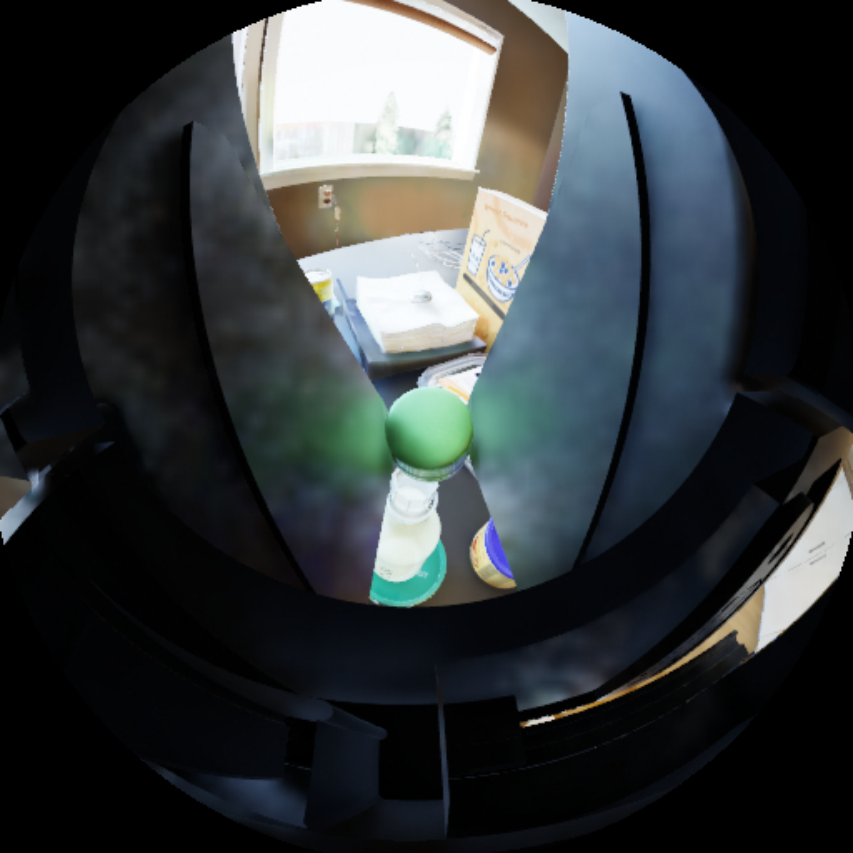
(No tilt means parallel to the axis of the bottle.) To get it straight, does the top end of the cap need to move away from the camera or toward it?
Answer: Away
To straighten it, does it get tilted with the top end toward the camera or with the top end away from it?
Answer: Top away
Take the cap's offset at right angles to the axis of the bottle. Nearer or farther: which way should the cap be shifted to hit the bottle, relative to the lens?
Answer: Farther
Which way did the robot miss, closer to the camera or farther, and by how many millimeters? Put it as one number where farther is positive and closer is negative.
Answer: -5 mm
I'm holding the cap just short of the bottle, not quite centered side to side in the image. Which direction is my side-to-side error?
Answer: Rightward.
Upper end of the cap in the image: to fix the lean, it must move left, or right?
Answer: right
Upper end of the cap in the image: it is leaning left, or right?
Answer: left
